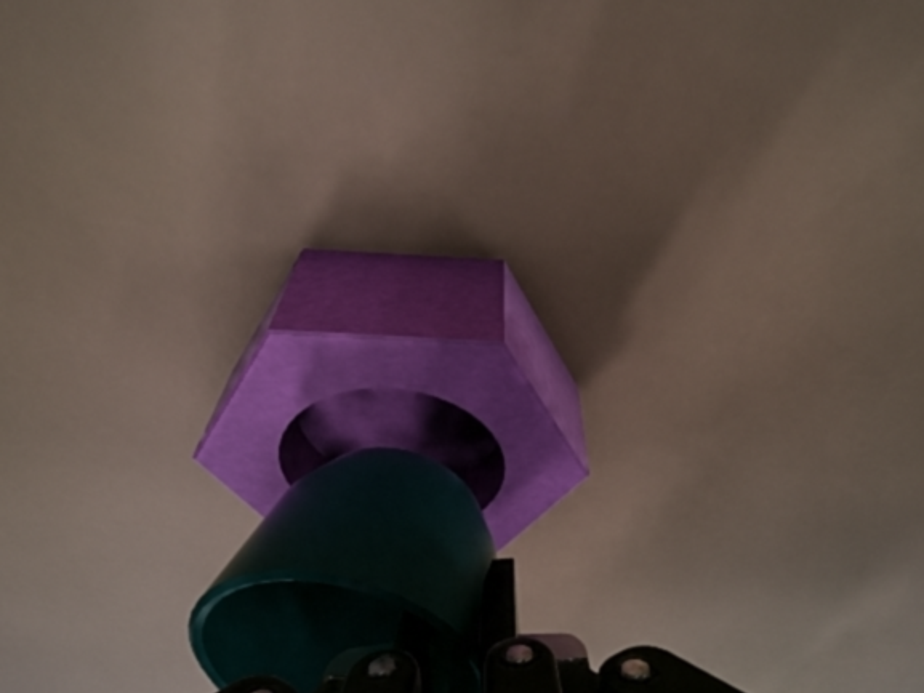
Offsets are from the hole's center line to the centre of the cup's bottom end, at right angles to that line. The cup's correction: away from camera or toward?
Toward the camera.
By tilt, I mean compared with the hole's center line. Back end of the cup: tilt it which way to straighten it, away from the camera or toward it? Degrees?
Away from the camera, 5°
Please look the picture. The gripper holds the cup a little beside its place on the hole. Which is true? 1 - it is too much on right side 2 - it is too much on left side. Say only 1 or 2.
1
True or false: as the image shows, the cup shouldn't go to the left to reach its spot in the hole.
False
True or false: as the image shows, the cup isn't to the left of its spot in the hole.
True
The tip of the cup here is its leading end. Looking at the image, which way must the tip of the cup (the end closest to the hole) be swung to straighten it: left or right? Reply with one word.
left
